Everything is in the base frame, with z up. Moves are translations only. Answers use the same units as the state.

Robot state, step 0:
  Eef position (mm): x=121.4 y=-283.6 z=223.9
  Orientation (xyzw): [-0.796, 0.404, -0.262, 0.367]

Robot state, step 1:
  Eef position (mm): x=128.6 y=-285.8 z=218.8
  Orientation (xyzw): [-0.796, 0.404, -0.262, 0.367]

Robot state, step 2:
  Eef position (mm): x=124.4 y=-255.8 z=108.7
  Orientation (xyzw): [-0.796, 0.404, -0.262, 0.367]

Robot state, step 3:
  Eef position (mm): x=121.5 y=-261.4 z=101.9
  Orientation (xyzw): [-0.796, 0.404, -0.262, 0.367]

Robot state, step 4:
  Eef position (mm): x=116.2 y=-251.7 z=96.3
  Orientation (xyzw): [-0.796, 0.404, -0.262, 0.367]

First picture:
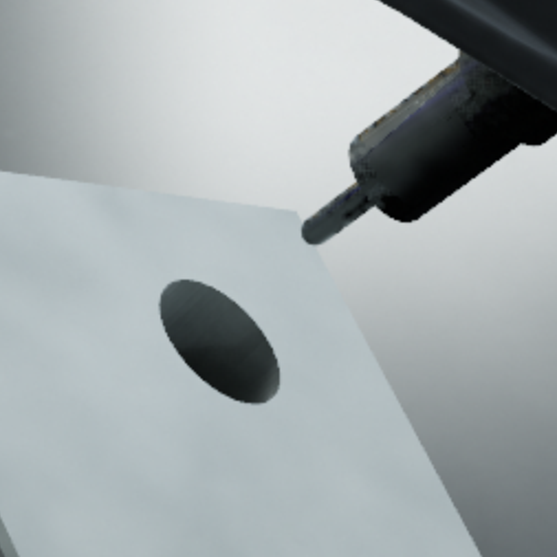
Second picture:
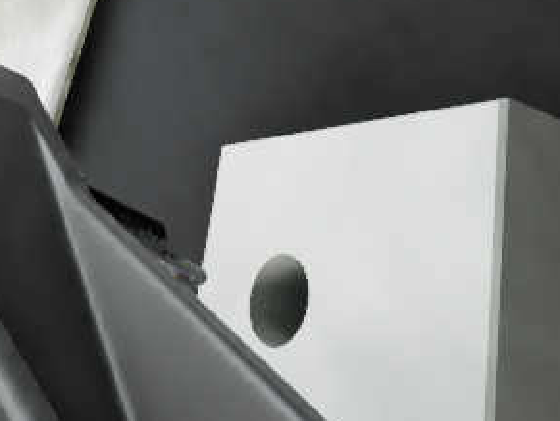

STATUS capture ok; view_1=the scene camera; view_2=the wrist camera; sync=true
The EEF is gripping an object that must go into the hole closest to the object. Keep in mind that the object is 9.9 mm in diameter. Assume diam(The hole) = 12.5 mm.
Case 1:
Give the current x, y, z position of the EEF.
x=116.2 y=-251.7 z=96.3
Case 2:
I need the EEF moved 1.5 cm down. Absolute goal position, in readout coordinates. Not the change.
x=116.2 y=-251.7 z=81.3
